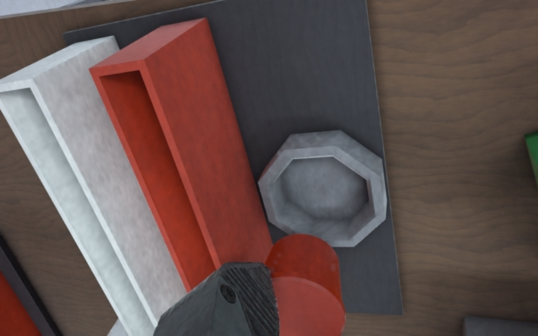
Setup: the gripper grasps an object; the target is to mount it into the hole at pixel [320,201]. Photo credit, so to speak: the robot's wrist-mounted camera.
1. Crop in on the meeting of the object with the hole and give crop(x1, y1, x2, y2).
crop(180, 56, 460, 336)
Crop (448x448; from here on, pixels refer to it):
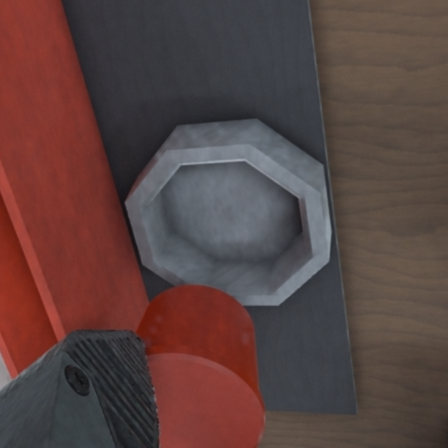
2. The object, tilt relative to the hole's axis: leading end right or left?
Left
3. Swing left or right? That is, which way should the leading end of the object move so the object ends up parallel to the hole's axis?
Right
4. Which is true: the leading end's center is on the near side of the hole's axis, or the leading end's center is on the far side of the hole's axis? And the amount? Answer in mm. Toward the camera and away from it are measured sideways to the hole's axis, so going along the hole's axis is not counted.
Far side, 27.9 mm
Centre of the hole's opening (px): (224, 232)
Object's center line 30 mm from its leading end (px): (183, 407)
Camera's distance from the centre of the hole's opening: 19.9 cm
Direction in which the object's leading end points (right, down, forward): [0.19, -0.46, 0.87]
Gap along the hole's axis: 11.3 mm
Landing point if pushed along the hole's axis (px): (205, 303)
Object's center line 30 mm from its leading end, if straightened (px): (174, 412)
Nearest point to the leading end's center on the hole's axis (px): (217, 257)
